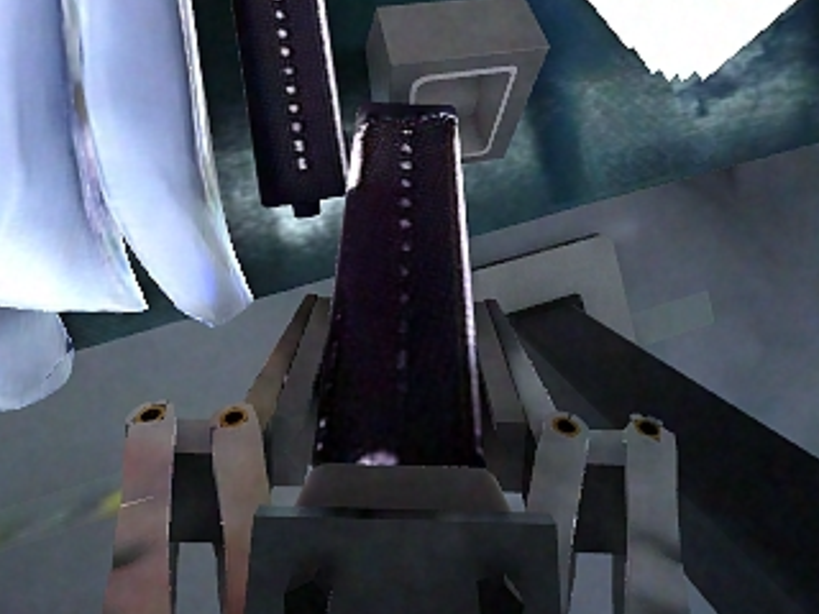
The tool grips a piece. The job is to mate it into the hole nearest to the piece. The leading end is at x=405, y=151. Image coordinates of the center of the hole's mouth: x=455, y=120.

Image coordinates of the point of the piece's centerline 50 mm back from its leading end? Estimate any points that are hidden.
x=402, y=230
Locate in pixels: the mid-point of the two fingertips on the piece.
x=400, y=319
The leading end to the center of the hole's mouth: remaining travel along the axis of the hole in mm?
13 mm
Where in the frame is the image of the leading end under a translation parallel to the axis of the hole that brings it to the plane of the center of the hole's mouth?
x=400, y=132
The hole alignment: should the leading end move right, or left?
Right
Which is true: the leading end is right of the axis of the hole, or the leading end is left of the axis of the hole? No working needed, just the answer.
Left
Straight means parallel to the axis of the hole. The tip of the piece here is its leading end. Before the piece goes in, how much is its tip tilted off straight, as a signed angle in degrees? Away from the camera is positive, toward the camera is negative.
+13°
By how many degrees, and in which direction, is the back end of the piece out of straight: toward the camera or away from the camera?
13°, toward the camera
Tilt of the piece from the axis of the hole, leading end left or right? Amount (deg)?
Right, 10 degrees
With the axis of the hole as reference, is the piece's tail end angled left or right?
Left
